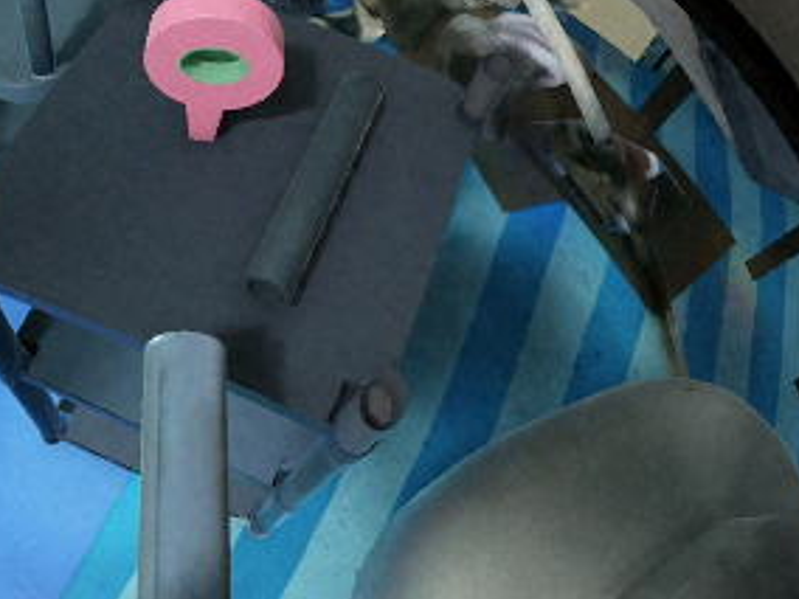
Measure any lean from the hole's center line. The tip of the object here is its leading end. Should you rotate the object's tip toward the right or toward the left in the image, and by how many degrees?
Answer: Toward the right, 4.6°
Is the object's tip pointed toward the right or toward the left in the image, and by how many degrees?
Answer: Toward the left, 4.6°
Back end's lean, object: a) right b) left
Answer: a
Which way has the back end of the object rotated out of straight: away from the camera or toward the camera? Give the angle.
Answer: Toward the camera, 16.0°
